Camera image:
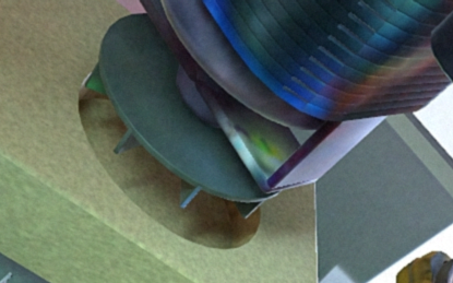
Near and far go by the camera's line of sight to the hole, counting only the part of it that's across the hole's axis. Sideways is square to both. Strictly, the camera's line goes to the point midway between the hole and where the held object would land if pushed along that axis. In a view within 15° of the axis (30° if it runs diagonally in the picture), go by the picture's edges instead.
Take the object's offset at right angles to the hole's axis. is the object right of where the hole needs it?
no

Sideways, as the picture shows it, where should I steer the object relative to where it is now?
Further right

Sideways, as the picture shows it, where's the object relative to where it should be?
Too far left

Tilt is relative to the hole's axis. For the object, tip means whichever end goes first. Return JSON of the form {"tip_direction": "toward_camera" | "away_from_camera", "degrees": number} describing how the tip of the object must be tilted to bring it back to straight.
{"tip_direction": "toward_camera", "degrees": 6}

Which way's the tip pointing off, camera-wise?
Away from the camera.

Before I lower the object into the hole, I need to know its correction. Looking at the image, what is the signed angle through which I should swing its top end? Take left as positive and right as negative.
-3°

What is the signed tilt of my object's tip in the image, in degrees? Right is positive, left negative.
3°

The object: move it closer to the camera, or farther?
Closer
